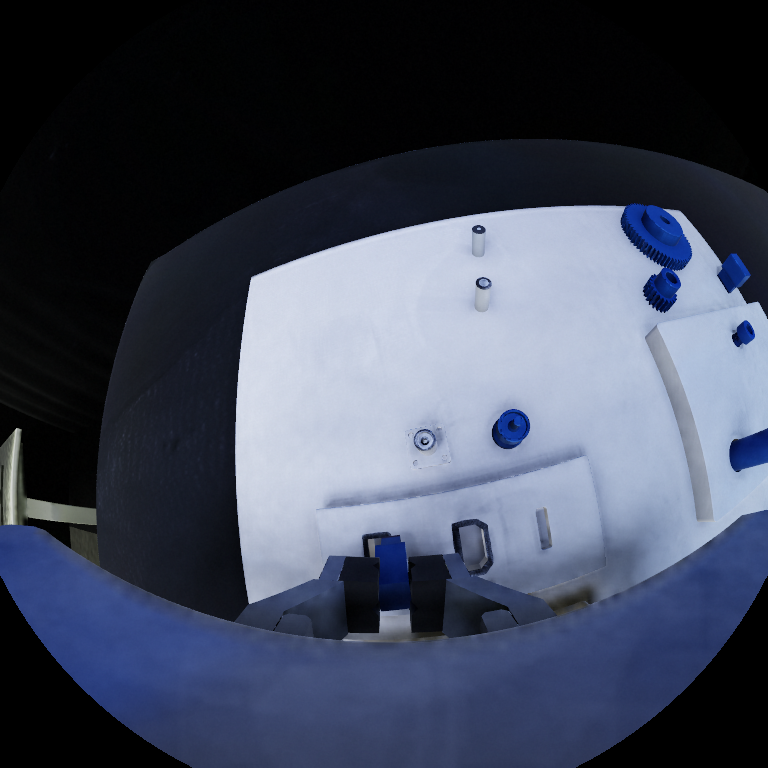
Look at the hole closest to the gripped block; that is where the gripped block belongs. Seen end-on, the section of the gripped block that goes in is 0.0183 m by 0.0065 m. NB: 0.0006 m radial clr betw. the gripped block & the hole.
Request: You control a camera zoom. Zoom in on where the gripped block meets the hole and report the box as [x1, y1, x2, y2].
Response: [330, 480, 460, 610]
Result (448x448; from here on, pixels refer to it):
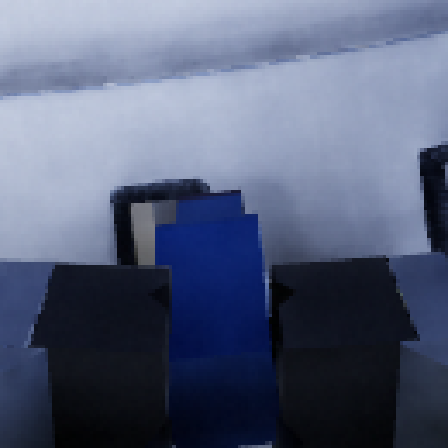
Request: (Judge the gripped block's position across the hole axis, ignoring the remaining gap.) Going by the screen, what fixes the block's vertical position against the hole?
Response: Bring it lower
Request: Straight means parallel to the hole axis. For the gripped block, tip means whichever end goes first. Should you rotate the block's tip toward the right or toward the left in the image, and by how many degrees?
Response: Toward the right, 11°
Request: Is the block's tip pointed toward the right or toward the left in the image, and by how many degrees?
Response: Toward the left, 11°
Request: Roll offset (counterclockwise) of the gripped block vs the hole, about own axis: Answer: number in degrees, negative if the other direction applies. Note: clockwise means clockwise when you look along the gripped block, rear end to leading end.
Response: -2
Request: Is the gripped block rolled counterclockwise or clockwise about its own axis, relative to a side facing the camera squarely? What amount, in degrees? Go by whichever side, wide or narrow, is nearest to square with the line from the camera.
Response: 7° counterclockwise
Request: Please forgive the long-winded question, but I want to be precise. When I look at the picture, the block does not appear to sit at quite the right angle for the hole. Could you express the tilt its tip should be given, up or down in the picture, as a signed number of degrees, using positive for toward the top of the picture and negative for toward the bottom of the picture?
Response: -14°
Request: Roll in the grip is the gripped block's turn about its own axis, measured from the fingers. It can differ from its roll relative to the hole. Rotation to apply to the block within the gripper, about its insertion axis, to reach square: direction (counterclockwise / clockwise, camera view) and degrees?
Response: clockwise, 7°
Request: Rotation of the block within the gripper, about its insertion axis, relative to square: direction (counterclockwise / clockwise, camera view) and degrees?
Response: counterclockwise, 7°
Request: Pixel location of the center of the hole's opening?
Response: (171, 279)
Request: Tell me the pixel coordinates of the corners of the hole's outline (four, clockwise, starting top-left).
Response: (127, 203), (192, 197), (215, 353), (150, 357)
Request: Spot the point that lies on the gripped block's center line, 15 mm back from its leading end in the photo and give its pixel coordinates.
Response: (222, 338)
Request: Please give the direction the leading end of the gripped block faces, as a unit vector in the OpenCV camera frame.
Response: [0.03, 0.14, 0.99]
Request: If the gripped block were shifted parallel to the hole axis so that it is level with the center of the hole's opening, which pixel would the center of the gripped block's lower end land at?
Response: (239, 251)
